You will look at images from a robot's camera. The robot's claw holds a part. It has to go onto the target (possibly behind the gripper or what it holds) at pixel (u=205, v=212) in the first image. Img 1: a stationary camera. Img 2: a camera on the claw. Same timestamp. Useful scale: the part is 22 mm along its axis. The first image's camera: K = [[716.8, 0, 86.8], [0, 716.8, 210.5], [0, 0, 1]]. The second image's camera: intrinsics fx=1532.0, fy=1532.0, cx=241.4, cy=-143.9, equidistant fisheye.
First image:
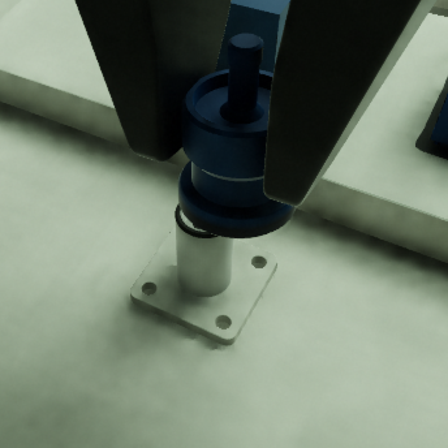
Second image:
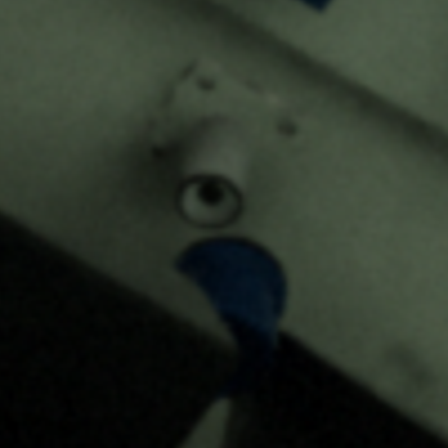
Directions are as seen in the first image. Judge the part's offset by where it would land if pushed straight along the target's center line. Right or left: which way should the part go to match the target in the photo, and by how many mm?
Left, 4.0 mm
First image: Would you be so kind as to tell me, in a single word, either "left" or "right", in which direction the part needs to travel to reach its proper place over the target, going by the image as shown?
left
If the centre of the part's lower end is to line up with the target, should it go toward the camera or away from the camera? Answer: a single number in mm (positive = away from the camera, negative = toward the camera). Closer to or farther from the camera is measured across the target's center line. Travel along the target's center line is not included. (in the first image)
5.2
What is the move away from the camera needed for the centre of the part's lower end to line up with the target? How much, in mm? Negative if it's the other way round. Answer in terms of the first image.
5.2
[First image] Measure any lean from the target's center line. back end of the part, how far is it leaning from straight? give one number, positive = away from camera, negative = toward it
+6°
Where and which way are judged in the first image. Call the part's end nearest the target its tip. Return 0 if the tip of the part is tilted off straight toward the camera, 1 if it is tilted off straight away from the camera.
0
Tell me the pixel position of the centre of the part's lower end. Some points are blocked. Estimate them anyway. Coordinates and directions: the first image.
(236, 200)
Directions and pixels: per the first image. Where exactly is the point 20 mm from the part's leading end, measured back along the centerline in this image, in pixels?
(244, 58)
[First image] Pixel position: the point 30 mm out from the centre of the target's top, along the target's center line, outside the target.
(208, 29)
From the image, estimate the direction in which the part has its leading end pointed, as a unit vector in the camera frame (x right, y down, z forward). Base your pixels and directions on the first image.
[0.10, 0.73, 0.67]
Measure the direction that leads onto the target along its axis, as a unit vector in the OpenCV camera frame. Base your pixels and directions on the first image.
[0.11, 0.65, 0.75]
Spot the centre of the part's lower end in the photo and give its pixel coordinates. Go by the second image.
(228, 283)
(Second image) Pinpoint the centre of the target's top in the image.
(208, 204)
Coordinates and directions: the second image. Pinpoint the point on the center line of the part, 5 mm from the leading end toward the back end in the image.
(224, 306)
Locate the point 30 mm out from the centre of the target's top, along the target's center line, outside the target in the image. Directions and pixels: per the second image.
(175, 363)
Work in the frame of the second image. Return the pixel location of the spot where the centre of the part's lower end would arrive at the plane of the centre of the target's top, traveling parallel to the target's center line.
(235, 241)
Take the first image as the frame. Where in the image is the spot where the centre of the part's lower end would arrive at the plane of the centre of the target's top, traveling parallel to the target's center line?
(233, 243)
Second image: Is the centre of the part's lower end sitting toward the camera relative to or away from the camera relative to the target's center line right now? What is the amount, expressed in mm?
away, 5.0 mm
